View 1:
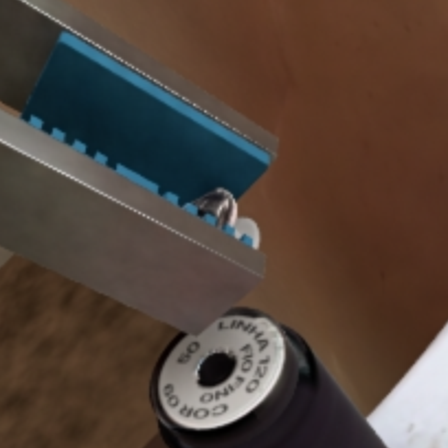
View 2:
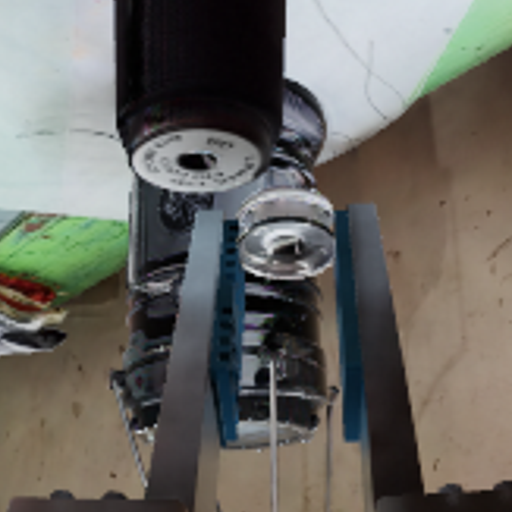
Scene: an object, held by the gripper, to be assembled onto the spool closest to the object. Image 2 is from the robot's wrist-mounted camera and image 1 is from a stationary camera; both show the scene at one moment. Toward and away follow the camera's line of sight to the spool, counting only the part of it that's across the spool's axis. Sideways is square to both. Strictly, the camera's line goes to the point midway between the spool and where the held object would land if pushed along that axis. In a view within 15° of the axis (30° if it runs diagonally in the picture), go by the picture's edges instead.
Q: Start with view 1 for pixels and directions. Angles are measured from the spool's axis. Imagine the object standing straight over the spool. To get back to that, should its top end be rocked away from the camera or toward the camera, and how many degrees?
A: Toward the camera, 6.8 degrees.

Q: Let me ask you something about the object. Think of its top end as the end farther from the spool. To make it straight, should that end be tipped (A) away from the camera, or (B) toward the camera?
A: B

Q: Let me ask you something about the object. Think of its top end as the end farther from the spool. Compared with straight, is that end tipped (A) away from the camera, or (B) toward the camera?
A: A

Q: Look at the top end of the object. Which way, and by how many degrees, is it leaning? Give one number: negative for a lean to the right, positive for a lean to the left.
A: +9.8°

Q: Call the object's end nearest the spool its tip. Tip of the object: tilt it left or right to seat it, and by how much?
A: Left by 9.8°

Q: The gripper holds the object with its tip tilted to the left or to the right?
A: The tip is tilted to the right.

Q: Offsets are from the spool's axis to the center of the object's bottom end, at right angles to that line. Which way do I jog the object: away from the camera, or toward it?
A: toward

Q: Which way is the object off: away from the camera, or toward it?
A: away

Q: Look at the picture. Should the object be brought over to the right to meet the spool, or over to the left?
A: left
